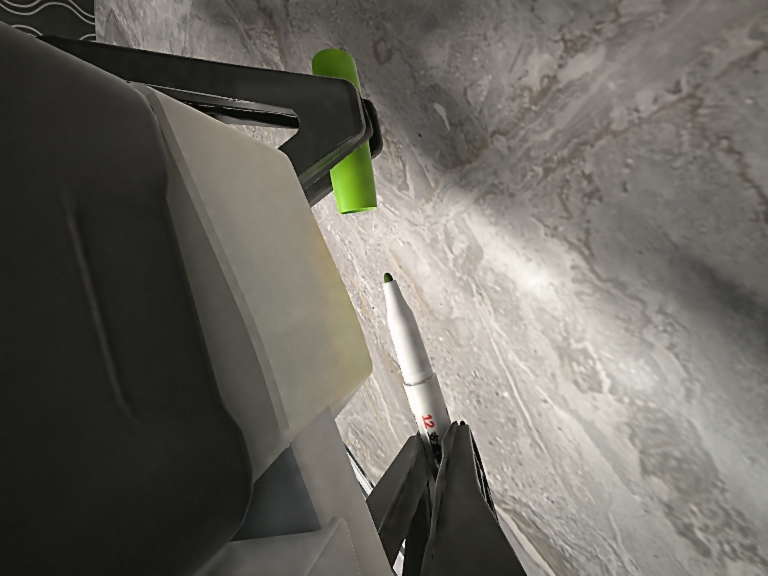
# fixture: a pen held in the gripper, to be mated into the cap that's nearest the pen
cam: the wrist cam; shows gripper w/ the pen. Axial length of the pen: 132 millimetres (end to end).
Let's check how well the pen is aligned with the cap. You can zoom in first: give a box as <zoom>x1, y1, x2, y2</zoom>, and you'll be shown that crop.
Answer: <zoom>230, 130, 450, 350</zoom>
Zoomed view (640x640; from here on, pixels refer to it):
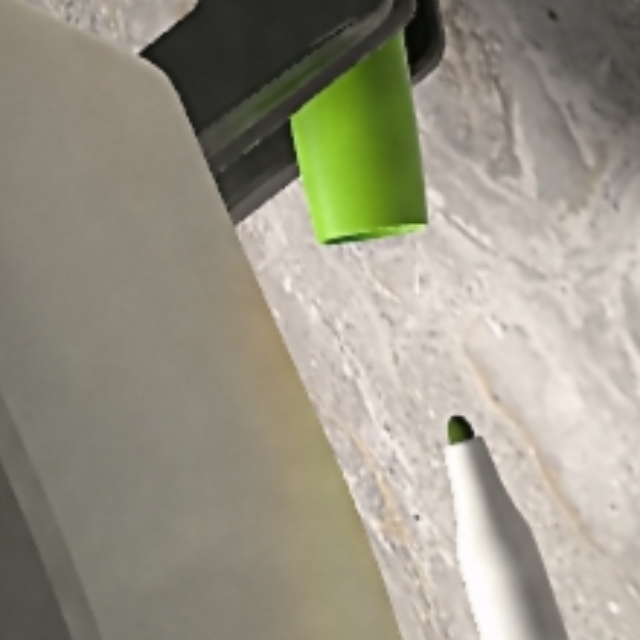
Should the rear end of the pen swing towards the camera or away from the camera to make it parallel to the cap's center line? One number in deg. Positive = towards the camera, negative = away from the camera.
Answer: -0.9
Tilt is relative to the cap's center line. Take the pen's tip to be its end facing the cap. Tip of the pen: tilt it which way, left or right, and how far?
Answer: 7.9° to the right
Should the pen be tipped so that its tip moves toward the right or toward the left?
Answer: Its tip should move toward the right.
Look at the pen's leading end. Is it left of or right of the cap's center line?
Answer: Right
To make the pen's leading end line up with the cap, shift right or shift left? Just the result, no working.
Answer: Left
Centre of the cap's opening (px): (373, 234)
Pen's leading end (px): (454, 414)
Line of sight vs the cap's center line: 85.1°
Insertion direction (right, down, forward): [-0.17, -0.98, -0.09]
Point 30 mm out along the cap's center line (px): (425, 537)
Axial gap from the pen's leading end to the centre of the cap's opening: 18 mm
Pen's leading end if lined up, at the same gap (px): (405, 422)
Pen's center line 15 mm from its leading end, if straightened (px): (479, 563)
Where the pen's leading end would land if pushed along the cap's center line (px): (422, 226)
